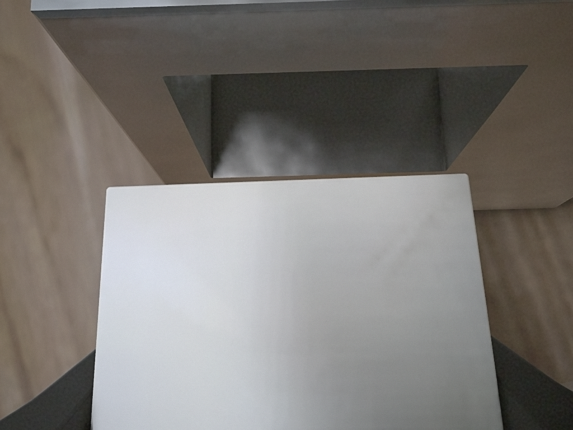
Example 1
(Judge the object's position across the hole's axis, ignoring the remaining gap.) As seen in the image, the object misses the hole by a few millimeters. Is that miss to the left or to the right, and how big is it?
To the left, 9.2 mm
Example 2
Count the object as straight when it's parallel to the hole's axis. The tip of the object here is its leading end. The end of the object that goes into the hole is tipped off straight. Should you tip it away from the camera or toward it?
toward
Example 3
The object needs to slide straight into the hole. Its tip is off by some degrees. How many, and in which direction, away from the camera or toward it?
7 degrees, away from the camera.
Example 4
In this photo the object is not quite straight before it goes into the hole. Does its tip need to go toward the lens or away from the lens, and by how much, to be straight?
Toward the lens, 7°
